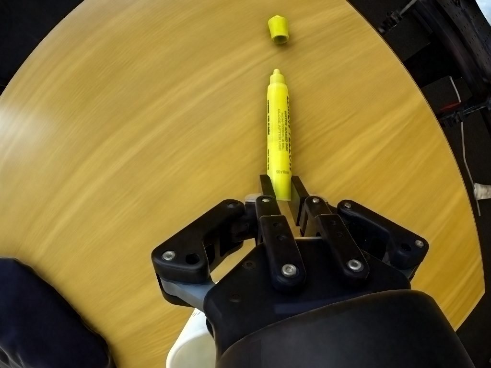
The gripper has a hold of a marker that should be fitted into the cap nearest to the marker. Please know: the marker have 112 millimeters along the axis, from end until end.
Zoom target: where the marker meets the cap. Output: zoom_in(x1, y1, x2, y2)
zoom_in(230, 0, 340, 110)
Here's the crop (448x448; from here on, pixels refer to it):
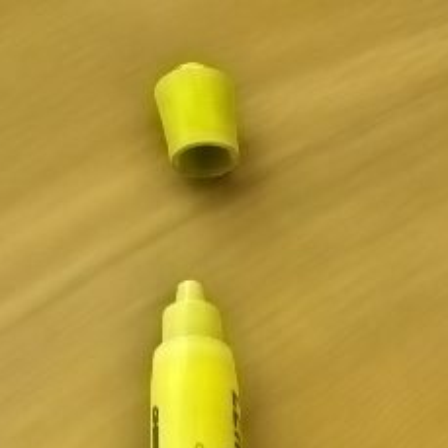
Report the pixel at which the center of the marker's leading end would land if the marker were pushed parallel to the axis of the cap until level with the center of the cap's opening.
(173, 153)
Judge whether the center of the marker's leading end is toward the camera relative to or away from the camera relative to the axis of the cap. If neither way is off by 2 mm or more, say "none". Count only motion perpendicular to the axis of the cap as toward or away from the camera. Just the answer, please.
Toward
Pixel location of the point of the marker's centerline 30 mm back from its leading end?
(194, 401)
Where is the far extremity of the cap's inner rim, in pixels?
(206, 174)
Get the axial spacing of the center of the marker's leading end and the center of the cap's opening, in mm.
34.1 mm
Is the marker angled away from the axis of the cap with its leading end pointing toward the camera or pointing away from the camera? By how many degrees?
Away, 8 deg
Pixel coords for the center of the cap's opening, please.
(205, 160)
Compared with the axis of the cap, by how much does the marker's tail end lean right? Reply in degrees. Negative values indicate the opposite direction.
-3
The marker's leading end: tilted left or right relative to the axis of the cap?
Right
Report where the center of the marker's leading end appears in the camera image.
(189, 280)
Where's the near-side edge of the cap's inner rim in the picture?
(203, 145)
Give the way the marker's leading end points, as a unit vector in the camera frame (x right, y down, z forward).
[0.02, -1.00, 0.10]
